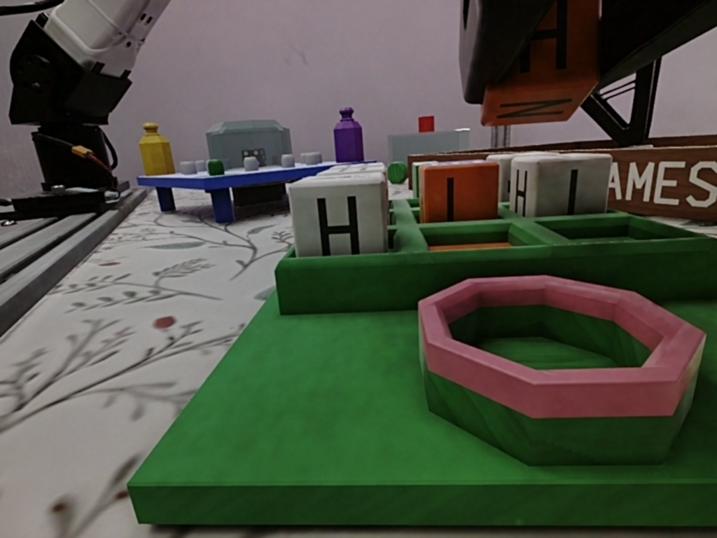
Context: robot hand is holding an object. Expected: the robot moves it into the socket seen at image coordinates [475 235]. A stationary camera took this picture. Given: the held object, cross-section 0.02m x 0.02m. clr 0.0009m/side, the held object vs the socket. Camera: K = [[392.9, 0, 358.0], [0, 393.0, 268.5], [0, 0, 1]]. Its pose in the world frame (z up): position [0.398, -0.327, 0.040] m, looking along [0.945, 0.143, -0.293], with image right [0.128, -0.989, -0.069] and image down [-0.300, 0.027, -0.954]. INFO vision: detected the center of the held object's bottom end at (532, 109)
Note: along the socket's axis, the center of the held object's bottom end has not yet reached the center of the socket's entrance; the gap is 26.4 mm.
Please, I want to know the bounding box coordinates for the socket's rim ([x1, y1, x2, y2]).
[419, 222, 547, 250]
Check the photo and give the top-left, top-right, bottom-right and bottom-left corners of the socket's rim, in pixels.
(419, 227), (511, 222), (547, 244), (429, 250)
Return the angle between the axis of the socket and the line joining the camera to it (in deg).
77.2 degrees
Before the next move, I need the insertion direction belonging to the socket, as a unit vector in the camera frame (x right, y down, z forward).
[0.07, 0.95, 0.29]
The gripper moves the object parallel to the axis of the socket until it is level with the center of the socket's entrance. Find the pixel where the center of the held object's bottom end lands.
(525, 231)
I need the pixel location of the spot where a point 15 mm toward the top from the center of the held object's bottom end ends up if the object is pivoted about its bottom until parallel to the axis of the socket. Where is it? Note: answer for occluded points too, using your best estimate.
(536, 29)
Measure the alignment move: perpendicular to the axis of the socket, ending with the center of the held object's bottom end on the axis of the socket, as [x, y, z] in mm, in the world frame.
[-1.9, 11.5, 0.0]
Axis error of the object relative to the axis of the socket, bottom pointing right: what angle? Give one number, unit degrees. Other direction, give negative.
+1.1
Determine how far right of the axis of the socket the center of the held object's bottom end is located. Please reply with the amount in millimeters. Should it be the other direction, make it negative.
+10.9
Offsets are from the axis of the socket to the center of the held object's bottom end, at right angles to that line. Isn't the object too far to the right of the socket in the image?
Yes
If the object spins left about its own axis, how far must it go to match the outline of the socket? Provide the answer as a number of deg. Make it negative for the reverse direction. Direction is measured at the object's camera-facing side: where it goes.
-9.7
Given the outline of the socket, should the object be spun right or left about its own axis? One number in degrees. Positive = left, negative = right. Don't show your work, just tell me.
-9.7
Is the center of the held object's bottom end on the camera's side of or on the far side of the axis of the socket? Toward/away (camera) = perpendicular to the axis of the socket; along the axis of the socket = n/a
far side
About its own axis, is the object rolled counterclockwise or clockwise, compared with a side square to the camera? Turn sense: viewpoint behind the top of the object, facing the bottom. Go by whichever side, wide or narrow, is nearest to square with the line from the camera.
counterclockwise
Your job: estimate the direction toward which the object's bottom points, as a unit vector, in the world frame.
[-0.29, 0.04, -0.95]
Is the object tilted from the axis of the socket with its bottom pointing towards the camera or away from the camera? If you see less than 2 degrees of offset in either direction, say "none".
towards
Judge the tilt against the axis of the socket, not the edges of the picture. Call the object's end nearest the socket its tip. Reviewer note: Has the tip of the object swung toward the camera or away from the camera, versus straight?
The tip has swung 17.2° toward the camera.
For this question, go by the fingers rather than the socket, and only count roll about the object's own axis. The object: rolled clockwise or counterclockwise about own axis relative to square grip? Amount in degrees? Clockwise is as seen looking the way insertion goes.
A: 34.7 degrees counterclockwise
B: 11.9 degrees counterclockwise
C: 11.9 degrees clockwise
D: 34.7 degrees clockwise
C
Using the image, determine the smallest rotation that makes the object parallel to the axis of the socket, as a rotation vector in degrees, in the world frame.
[-2, -17, 0]
